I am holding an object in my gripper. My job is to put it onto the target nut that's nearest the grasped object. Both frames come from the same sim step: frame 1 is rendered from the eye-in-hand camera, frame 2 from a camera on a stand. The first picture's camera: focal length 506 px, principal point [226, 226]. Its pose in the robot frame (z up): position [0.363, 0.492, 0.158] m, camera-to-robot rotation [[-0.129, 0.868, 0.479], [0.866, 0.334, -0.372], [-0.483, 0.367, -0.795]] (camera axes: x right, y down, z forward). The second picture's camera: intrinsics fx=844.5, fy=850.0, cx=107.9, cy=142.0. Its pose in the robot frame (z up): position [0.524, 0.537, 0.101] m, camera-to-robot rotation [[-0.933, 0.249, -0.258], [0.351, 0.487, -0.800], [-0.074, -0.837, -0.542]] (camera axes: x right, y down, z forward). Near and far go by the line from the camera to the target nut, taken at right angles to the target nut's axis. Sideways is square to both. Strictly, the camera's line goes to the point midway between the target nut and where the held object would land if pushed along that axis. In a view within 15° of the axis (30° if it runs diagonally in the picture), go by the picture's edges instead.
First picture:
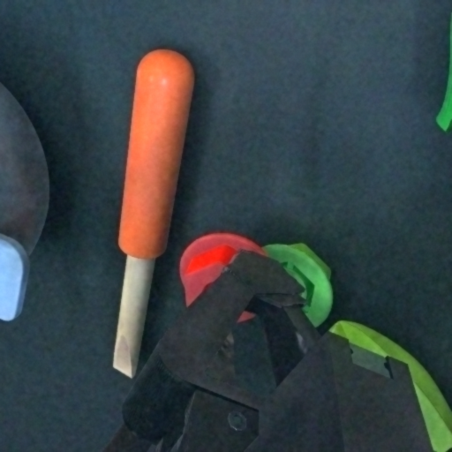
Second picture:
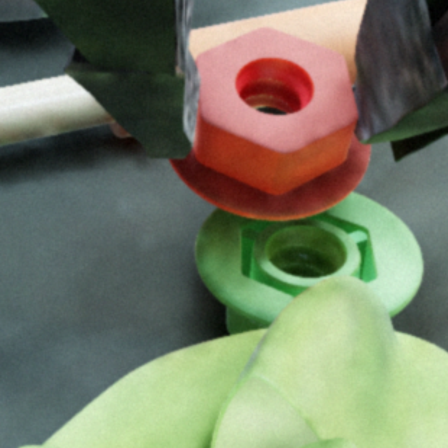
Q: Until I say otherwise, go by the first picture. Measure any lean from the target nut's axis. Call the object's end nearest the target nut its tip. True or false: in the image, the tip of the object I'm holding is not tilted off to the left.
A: False
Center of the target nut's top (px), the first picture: [284, 290]
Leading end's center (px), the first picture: [228, 273]
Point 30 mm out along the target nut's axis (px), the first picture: [245, 336]
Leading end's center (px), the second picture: [264, 138]
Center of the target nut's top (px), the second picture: [306, 245]
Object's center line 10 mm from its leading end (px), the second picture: [272, 98]
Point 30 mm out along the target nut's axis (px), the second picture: [317, 74]
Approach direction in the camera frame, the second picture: [0.07, 0.84, 0.54]
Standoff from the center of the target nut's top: 8 mm
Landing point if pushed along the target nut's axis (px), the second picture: [263, 176]
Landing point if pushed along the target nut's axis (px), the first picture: [238, 264]

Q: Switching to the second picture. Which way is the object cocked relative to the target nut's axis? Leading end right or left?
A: Left

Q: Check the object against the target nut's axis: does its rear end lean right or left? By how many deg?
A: Right, 6°
